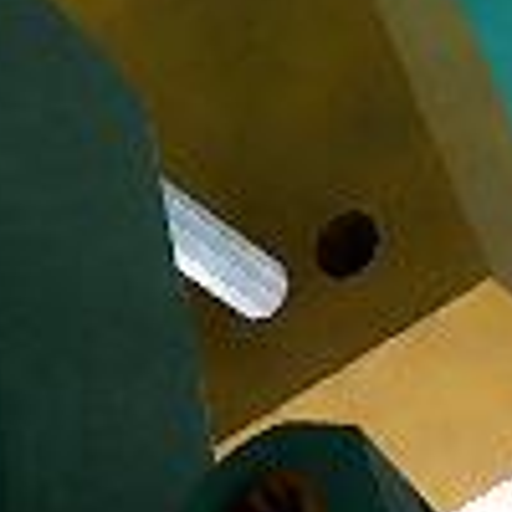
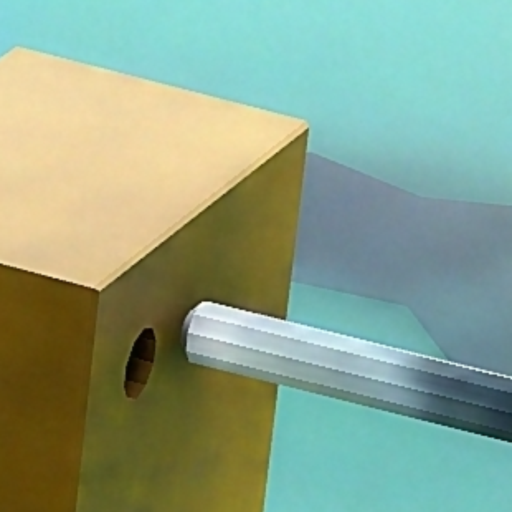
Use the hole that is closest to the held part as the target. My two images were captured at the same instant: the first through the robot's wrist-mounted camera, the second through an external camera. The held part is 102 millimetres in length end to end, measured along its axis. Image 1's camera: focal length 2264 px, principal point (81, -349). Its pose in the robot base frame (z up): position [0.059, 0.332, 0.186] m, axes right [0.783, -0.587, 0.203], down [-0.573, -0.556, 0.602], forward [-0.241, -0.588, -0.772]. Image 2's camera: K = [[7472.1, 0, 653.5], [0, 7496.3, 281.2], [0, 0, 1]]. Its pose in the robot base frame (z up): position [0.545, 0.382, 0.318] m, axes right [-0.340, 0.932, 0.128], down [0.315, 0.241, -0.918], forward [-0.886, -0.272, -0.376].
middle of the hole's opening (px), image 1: (346, 244)
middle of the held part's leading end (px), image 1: (267, 293)
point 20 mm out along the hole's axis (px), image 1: (223, 149)
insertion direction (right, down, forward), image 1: [0.59, 0.56, 0.59]
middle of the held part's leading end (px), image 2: (188, 329)
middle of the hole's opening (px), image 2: (140, 364)
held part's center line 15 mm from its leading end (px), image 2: (348, 369)
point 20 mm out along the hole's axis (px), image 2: (356, 422)
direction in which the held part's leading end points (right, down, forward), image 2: [-0.93, -0.23, 0.29]
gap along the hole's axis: 1 mm
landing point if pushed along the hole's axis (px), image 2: (179, 326)
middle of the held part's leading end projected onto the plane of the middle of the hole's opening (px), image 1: (272, 296)

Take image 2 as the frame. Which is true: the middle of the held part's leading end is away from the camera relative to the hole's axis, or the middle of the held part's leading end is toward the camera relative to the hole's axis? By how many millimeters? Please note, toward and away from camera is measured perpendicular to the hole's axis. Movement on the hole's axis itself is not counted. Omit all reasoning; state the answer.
7 mm away

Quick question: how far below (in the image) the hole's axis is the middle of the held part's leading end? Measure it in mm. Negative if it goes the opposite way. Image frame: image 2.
-4
